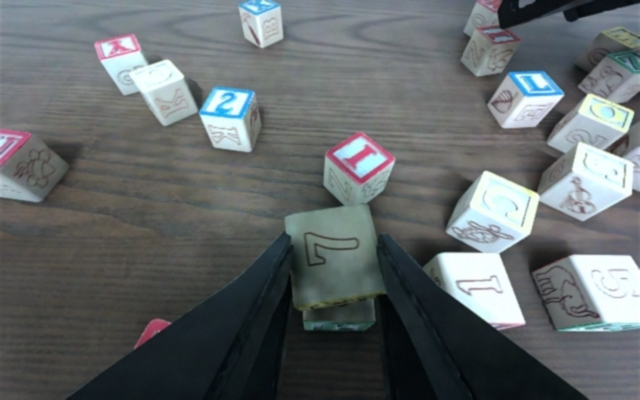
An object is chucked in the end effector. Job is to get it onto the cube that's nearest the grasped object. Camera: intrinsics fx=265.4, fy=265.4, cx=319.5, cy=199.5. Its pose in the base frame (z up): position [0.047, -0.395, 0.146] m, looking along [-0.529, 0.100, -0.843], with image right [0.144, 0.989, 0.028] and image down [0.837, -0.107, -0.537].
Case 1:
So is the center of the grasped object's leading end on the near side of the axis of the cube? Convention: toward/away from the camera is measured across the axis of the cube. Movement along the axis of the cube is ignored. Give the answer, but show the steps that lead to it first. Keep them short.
Bottom at [331, 267], cube at [338, 283]
Gap along the axis ≈ 4.1 mm
Pushed straight on, it lands at [331, 270]
Its miss has a component of 10.5 px to the far side
Scale that way ≈ 2.27 px/mm
Offset = 10.5 / 2.27 = 4.6 mm
=> No
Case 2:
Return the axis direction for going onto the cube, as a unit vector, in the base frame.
[0.00, 0.00, -1.00]
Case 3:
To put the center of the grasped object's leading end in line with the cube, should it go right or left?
Right
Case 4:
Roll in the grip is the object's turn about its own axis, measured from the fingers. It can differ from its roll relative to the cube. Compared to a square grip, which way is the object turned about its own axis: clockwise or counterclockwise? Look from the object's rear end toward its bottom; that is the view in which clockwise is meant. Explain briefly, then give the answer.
Across its bottom, its midline runs from [297, 273] to [365, 262]
Square in the fingers, that would run from [297, 266] to [366, 268]
So it's rolled about 11° counterclockwise
=> Counterclockwise
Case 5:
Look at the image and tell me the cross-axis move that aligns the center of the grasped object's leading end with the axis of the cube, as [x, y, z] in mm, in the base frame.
[6.2, 2.4, 0.0]
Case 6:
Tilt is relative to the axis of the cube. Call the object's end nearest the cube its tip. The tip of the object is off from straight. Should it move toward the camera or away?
toward
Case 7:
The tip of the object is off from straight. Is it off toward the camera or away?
away
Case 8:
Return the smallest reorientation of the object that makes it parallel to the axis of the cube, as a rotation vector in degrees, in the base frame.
[-3, -8, 0]
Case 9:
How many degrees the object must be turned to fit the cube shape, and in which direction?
9° clockwise
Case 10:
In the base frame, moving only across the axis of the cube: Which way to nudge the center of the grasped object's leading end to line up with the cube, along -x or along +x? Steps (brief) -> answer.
Move right ≈ 4.7 mm, along [0.41, 0.91, 0.00]
Move to the far side ≈ -4.6 mm, along [-0.91, 0.41, 0.00]
x: 4.7 × 0.41 + -4.6 × -0.91 = 6.1 mm
=> +x
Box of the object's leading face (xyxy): [293, 228, 373, 311]
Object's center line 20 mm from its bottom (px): [333, 257]
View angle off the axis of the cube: 16°
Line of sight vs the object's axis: 10°
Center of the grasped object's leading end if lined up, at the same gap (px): [339, 281]
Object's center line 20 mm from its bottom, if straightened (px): [335, 249]
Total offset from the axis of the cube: 6.6 mm
